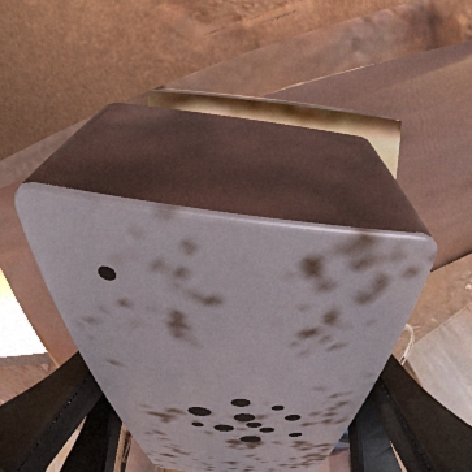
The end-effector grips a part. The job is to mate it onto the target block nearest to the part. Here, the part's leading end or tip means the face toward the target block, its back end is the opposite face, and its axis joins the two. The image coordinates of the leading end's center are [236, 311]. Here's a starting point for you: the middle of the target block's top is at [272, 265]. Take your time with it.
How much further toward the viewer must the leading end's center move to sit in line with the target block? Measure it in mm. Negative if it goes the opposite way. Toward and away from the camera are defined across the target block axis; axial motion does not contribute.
-8.6
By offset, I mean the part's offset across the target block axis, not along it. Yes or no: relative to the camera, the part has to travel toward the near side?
No
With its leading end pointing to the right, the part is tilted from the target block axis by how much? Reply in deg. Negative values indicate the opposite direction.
0
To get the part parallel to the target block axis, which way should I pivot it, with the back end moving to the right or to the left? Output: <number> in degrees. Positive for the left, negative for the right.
0
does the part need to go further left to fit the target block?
no
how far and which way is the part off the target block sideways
12.9 mm left
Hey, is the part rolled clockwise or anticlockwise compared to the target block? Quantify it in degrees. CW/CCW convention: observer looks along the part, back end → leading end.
clockwise, 1°
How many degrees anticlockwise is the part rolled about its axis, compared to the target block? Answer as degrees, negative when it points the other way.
-1
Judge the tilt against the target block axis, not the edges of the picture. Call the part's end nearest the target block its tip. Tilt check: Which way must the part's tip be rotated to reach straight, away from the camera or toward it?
The tip must be rotated 13° away from the camera.
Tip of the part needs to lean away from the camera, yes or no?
Yes
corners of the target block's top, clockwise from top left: [146, 94], [402, 99], [358, 375], [171, 375]
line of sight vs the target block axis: 30°
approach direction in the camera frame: [0.01, -0.24, 0.97]
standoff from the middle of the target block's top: 43.1 mm
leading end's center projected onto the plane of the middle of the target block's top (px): [240, 248]
